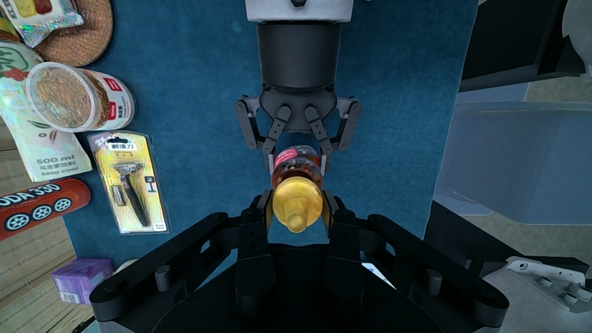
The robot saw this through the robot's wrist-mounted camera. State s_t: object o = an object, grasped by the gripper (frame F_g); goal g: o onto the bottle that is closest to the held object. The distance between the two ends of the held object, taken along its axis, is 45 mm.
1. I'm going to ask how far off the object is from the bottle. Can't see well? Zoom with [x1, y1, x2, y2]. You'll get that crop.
[250, 150, 350, 250]
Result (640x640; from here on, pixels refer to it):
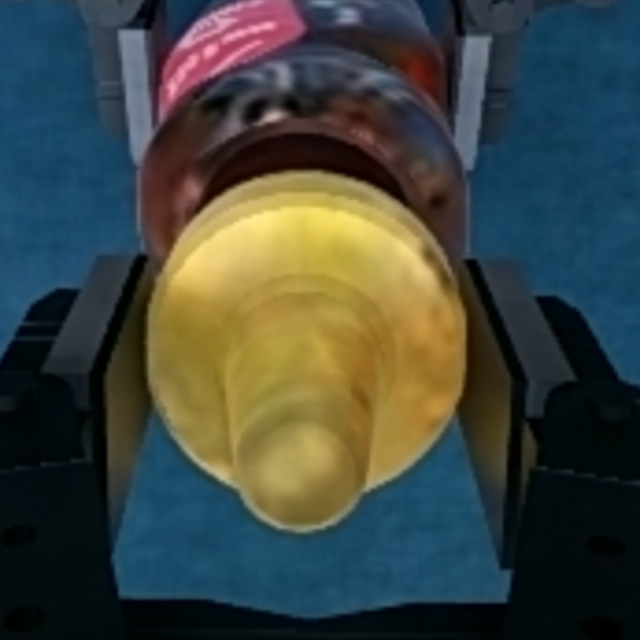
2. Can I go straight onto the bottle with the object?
Not yet. Swing the object's tail end 7.5 degrees away from the camera, pivoting on its leading end. Then slide it straight on.
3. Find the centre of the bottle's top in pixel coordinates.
(302, 262)
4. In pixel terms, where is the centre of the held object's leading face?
(306, 317)
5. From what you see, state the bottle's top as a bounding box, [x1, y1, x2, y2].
[185, 149, 420, 369]
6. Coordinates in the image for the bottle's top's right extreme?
(421, 263)
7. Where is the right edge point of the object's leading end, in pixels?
(457, 318)
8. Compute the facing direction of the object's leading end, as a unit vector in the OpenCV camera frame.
[0.01, -0.13, 0.99]
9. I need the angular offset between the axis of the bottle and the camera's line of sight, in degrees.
22.8
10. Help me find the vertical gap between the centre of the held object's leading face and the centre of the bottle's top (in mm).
19
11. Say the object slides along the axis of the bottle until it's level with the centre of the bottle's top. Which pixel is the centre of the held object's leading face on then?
(306, 263)
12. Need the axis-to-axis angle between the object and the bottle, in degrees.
7.5
